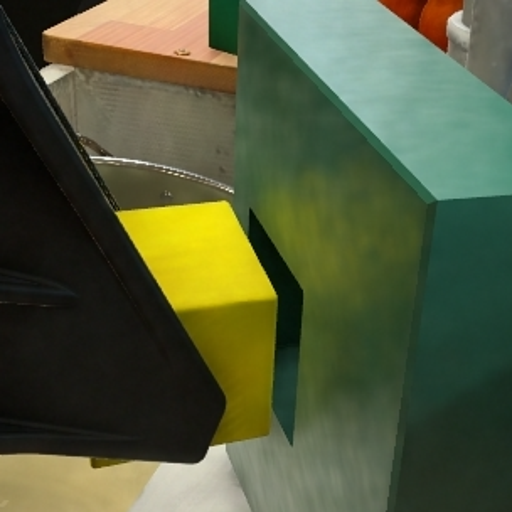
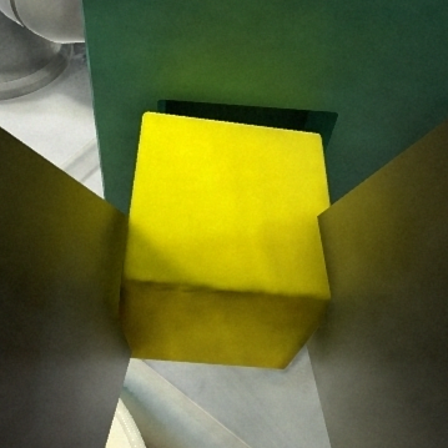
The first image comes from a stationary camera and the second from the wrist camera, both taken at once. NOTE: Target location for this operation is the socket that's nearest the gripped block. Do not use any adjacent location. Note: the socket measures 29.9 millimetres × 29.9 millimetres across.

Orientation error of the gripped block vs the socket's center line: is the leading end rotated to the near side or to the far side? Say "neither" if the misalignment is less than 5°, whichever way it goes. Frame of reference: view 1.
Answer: neither

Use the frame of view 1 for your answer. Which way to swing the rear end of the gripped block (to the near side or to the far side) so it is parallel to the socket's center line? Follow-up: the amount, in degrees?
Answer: Near side, 1°

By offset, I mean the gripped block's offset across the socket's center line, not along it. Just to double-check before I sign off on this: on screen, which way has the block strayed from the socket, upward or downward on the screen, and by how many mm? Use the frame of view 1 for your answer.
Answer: Upward, 2 mm

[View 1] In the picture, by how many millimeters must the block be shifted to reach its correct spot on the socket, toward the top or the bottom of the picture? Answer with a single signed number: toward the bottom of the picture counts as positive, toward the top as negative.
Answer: +2 mm

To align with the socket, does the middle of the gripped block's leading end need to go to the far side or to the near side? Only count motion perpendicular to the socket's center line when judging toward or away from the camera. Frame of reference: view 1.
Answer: Near side

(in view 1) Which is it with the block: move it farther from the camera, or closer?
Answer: Move it closer to the camera, 3 mm.

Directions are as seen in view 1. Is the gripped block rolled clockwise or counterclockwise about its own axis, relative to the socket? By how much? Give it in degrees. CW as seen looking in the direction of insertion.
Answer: Clockwise, 5°

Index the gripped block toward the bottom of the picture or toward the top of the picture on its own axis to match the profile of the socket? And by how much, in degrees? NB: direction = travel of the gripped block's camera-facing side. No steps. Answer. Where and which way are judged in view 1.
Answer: Up, 5°

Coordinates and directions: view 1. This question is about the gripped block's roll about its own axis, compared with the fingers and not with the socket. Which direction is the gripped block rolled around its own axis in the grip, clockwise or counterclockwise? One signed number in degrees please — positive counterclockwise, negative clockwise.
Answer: -10

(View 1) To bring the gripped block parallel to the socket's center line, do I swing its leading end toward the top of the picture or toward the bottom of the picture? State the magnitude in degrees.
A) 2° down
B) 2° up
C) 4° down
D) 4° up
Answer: A
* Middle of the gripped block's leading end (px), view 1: [249, 316]
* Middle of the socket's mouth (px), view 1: [270, 324]
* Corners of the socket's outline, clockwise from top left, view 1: [249, 205], [303, 291], [292, 449], [243, 351]
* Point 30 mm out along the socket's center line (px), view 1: [84, 346]
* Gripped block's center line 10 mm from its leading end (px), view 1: [190, 325]
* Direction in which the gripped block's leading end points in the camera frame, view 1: [0.91, -0.14, 0.40]
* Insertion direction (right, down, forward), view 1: [0.91, -0.11, 0.41]
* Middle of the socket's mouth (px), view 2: [239, 163]
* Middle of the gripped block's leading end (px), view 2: [219, 174]
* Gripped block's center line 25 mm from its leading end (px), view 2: [216, 305]
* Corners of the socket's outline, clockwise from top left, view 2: [157, 99], [339, 112], [303, 215], [157, 205]
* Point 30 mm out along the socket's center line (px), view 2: [239, 318]
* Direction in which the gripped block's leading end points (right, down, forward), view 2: [0.01, -0.78, 0.63]
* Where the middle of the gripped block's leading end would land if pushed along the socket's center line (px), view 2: [219, 163]
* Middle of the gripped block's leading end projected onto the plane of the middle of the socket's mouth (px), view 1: [264, 315]
